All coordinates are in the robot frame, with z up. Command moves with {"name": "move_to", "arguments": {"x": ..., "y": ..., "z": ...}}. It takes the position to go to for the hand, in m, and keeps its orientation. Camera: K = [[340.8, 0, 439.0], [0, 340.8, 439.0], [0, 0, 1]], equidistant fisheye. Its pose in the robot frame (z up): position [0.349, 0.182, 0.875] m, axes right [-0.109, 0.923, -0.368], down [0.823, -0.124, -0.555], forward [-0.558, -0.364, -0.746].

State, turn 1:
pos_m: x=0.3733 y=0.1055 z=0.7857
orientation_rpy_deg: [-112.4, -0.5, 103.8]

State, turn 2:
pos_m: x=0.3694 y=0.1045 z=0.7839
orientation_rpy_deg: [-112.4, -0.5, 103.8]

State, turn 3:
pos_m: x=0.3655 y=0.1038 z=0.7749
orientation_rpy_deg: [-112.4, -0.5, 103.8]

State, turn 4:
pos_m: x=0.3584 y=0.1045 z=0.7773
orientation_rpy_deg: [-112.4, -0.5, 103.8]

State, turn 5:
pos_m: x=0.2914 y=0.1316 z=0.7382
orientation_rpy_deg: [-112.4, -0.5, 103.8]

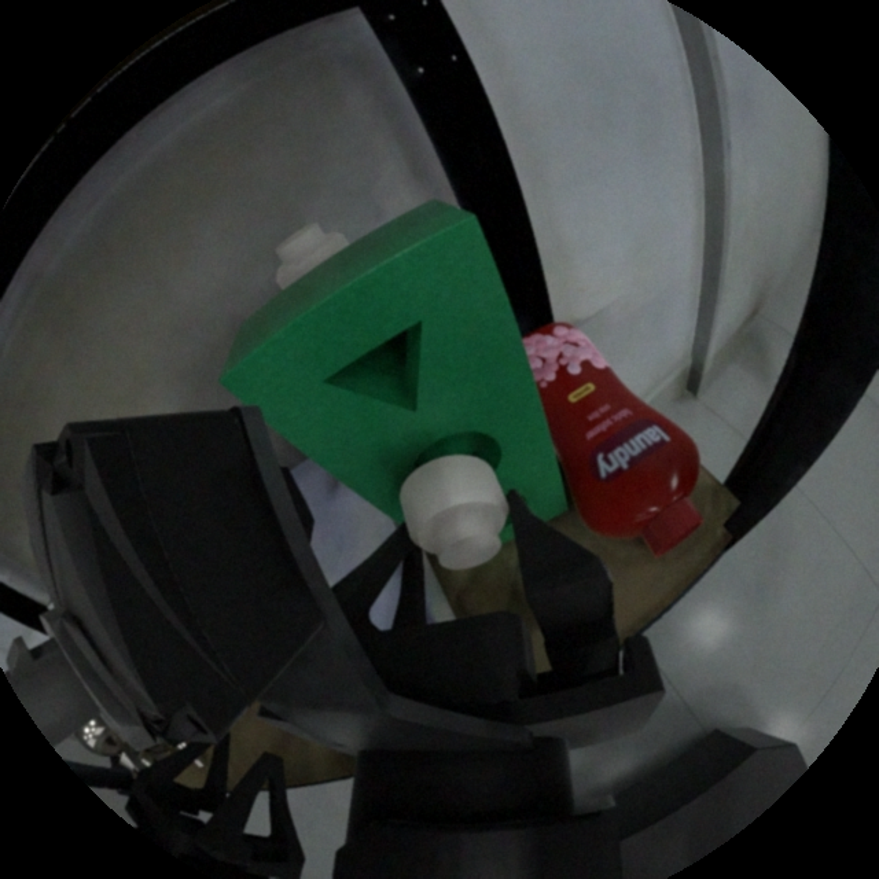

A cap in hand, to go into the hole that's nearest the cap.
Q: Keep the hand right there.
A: {"name": "move_to", "arguments": {"x": 0.2914, "y": 0.1316, "z": 0.7382}}
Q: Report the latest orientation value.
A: [-112.4, -0.5, 103.8]
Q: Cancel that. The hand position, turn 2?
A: x=0.3694 y=0.1045 z=0.7839
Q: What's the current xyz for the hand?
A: x=0.2914 y=0.1316 z=0.7382
